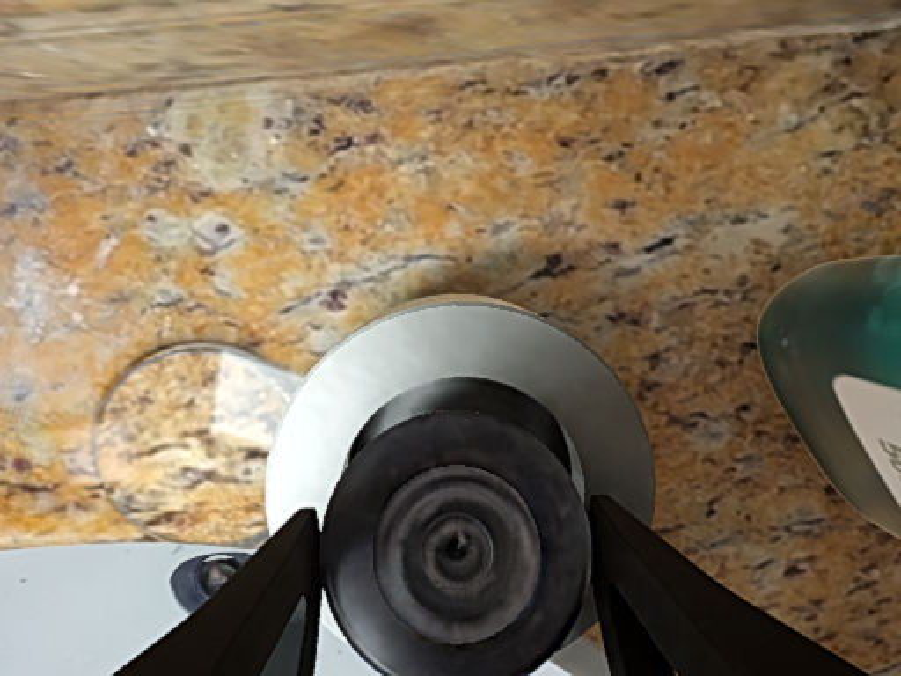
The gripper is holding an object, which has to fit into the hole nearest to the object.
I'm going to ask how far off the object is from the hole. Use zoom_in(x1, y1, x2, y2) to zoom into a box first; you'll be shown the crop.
zoom_in(190, 166, 700, 676)
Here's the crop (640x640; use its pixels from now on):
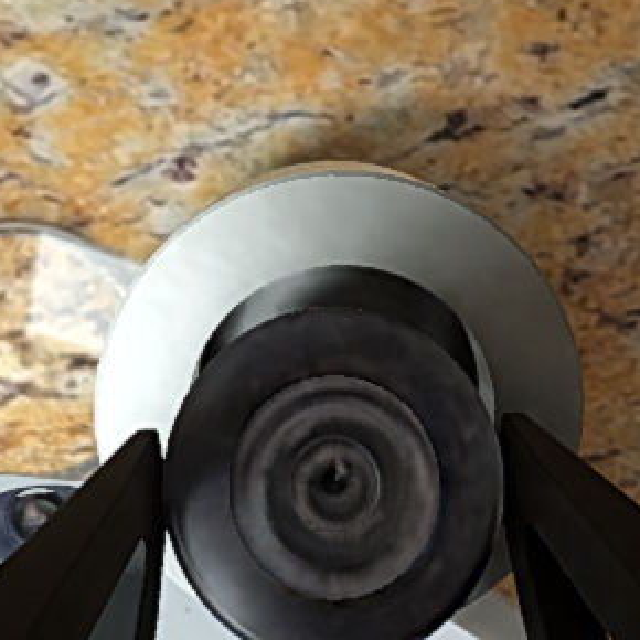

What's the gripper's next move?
Tilt the object's tail end 22 degrees to the far side, pivoting on its leading end. Move the object 2.2 mm right and 3.9 mm to the near side. Then guide it straight in.

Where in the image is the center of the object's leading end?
x=332, y=473

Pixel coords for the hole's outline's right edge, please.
x=494, y=400

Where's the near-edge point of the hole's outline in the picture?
x=326, y=265

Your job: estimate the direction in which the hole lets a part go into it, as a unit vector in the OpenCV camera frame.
[-0.03, -0.12, 0.99]

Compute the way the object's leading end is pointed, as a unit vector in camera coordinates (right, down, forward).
[0.00, 0.26, 0.97]

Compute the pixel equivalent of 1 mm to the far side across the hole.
5.9

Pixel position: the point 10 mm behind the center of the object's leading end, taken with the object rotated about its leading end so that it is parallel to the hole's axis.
x=335, y=507

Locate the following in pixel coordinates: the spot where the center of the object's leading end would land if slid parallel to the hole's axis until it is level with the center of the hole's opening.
x=330, y=440
